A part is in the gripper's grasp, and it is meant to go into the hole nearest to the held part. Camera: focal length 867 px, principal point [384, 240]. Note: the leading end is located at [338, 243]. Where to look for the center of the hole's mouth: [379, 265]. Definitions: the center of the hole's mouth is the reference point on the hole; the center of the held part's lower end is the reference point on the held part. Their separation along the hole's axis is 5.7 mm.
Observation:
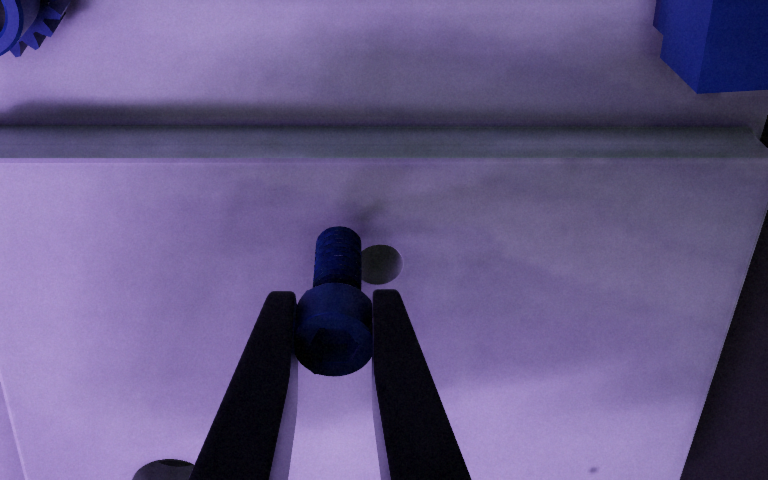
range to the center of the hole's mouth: 16.6 cm
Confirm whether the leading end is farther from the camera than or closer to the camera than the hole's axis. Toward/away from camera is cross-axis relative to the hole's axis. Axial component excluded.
closer
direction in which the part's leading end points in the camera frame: [-0.01, -0.54, 0.84]
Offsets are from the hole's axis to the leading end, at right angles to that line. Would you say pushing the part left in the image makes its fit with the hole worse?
Yes
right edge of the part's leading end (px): [361, 241]
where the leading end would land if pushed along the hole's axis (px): [337, 226]
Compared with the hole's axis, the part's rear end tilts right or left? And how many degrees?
left, 4°
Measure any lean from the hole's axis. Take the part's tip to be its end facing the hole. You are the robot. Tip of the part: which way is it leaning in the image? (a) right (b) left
a
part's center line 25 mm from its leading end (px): [334, 330]
